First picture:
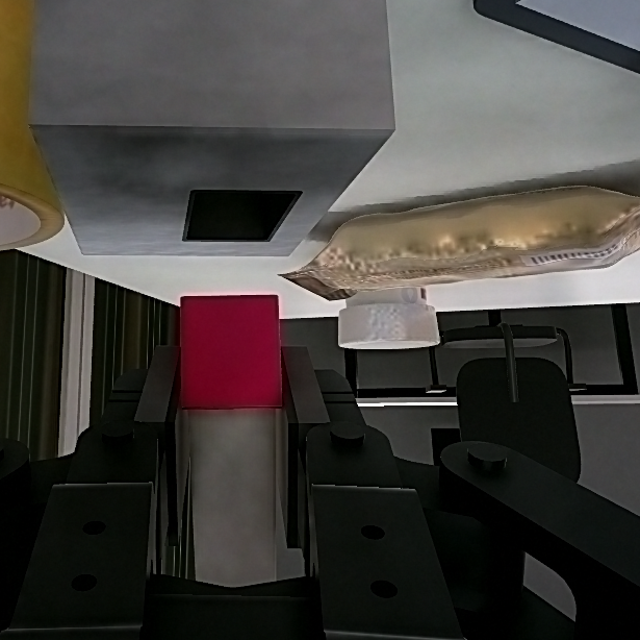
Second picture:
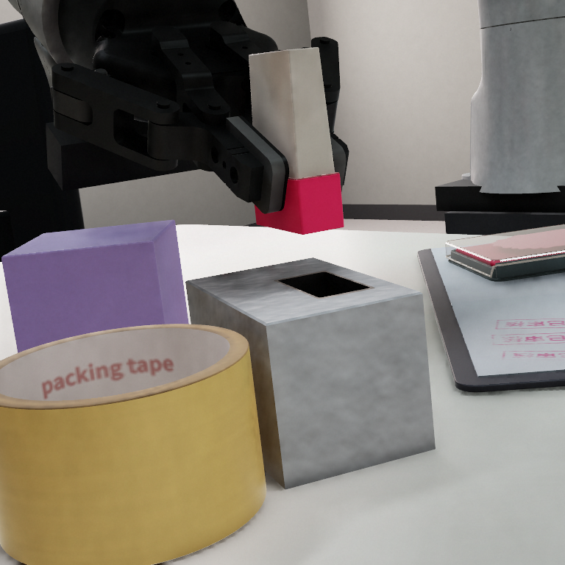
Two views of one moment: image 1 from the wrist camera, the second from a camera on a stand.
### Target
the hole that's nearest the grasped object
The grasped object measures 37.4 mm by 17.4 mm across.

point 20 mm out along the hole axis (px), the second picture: [316, 230]
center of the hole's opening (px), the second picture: [322, 284]
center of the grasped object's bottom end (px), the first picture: [229, 307]
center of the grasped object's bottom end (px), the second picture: [298, 225]
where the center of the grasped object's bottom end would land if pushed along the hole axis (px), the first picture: [227, 206]
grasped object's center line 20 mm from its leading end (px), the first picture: [231, 410]
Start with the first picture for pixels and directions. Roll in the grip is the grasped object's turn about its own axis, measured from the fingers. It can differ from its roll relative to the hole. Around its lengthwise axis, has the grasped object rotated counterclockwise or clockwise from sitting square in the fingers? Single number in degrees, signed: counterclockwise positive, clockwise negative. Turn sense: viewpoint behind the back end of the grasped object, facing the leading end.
0
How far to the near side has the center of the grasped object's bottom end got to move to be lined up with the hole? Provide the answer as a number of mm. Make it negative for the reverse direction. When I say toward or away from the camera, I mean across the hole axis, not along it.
-10
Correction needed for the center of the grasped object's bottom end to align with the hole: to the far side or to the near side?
far side
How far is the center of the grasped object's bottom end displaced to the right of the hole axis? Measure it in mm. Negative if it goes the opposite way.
-2
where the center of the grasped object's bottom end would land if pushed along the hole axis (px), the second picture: [304, 281]
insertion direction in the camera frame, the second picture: [0.11, 0.97, 0.20]
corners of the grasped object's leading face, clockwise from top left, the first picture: [179, 295], [278, 294], [268, 317], [190, 318]
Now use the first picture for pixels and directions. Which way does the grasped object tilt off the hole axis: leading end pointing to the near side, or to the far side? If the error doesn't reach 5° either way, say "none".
none
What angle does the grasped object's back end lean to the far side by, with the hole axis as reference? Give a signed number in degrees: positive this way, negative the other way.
1
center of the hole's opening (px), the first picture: [235, 219]
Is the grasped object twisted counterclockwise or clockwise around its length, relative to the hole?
counterclockwise
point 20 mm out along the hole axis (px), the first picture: [236, 309]
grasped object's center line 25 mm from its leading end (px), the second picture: [292, 158]
